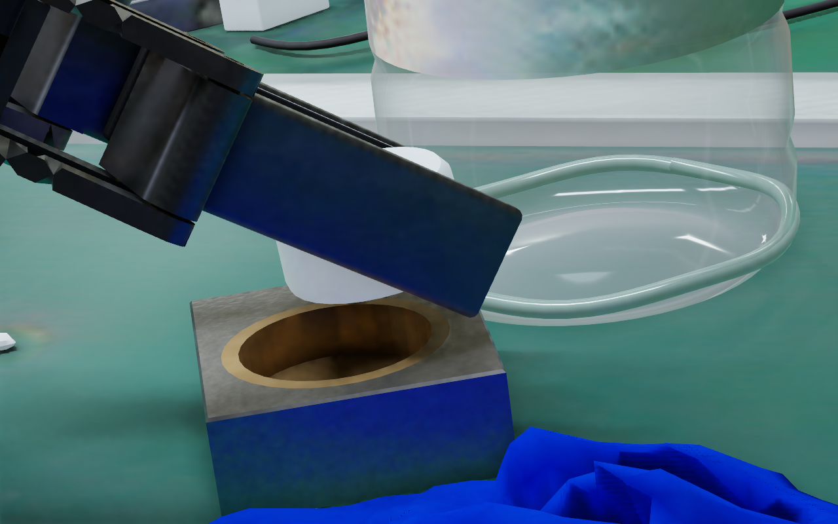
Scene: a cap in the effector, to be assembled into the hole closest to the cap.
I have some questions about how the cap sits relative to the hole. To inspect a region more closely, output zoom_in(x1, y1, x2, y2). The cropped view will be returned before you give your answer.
zoom_in(210, 40, 660, 490)
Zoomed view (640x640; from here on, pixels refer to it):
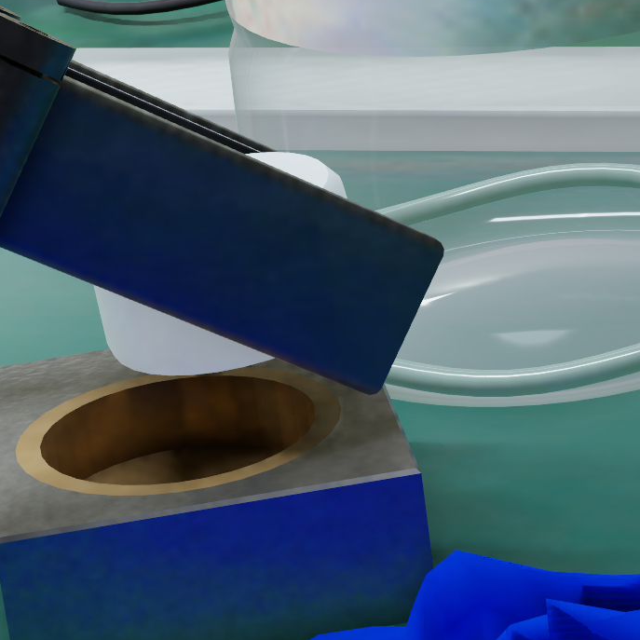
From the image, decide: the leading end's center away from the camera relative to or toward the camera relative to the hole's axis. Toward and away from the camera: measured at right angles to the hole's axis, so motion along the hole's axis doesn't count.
Away
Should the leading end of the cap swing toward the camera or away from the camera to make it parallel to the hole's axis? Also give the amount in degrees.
1 degree toward
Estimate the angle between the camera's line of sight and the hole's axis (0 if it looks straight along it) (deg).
68
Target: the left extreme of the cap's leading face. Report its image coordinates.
(109, 350)
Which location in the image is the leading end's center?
(240, 317)
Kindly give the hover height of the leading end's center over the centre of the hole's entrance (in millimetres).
12
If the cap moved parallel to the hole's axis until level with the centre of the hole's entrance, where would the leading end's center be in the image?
(252, 399)
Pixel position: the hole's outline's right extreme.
(316, 408)
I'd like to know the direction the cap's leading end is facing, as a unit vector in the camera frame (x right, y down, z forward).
[0.23, 0.90, 0.36]
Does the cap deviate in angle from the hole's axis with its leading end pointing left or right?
Right
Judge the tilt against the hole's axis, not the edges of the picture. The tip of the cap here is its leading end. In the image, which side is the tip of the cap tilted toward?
Right
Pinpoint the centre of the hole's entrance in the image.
(178, 428)
